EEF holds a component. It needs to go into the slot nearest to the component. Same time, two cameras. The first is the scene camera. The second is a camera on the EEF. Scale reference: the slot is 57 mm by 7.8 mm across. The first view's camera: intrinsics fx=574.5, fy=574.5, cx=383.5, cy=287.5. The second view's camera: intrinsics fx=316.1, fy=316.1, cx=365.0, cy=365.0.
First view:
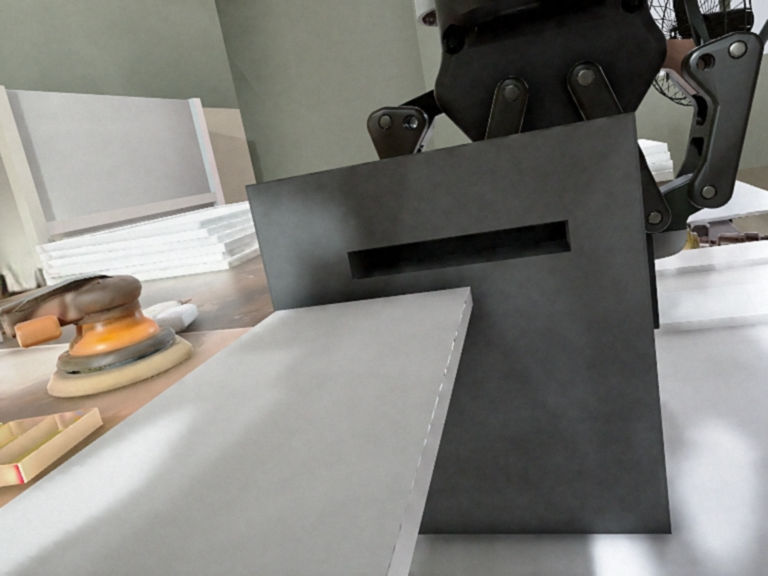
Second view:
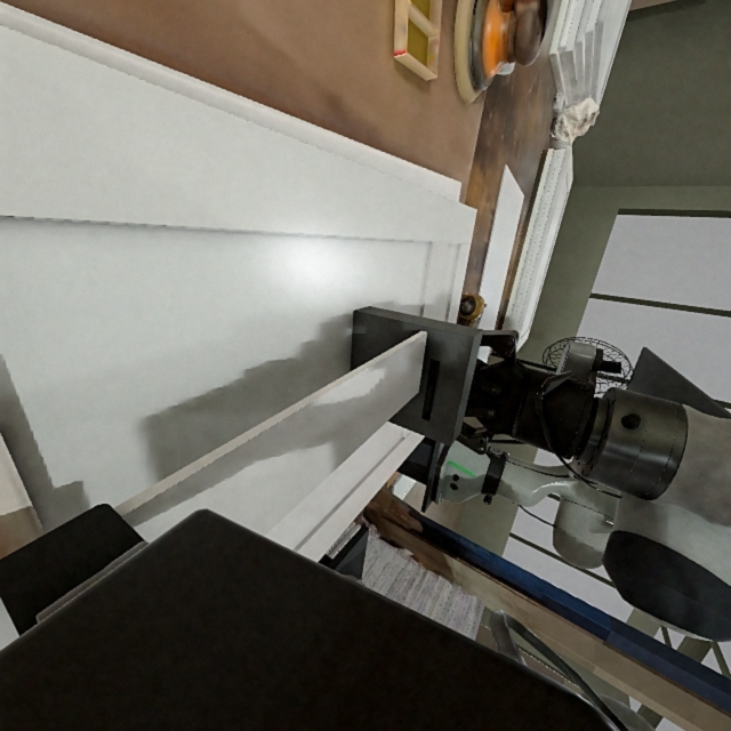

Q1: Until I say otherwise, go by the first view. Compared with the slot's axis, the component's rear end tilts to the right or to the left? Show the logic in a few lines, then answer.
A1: Leading end at (370, 308)
50 mm back along its center line: (307, 381)
If it were straight, that would be at (300, 384)
The difference has a component of 7.1 px to the right
At about 5.11 px/mm, that's 7.1 / 5.11 = 1.4 mm
Its rear end leans asin(1.4 / 50) = 2° that way, so its leading end points to the left
Final answer: right

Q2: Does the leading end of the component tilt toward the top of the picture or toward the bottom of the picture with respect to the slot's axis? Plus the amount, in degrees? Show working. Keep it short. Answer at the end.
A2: Leading end at (370, 308)
50 mm back along its center line: (307, 381)
If it were straight, that would be at (300, 384)
The difference has a component of 3.0 px toward the top of the picture
At about 5.0 px/mm, that's 3.0 / 5.0 = 0.6 mm
Its rear end leans asin(0.6 / 50) = 1° that way, so its leading end points toward the bottom of the picture
Final answer: down, 1°

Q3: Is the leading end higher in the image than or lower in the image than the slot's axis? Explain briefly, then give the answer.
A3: Leading end at (370, 308), slot at (454, 251)
Gap along the axis ≈ 3.3 mm
Pushed straight in, it lands at (373, 304)
Its miss has a component of 57.5 px toward the bottom of the picture
Scale that way ≈ 3.67 px/mm
Offset = 57.5 / 3.67 = 15.7 mm
Final answer: lower

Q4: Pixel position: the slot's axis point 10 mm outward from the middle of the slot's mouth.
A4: (448, 259)

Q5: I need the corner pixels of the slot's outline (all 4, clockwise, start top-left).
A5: (347, 252), (567, 219), (571, 251), (352, 280)

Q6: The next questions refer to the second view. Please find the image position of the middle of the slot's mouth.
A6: (430, 391)

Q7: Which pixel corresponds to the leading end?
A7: (420, 362)

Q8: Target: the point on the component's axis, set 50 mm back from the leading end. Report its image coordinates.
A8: (391, 384)

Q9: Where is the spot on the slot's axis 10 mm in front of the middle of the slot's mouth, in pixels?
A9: (425, 395)

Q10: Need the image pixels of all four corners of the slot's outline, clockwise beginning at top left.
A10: (431, 358), (440, 361), (429, 421), (421, 418)

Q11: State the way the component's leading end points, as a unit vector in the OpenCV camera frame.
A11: [0.54, -0.32, 0.78]

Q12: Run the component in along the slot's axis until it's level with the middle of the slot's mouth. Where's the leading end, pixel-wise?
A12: (421, 361)

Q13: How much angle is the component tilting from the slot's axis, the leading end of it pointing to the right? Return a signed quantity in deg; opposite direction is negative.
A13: 0

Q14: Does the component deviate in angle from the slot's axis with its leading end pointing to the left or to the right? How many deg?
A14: 0°
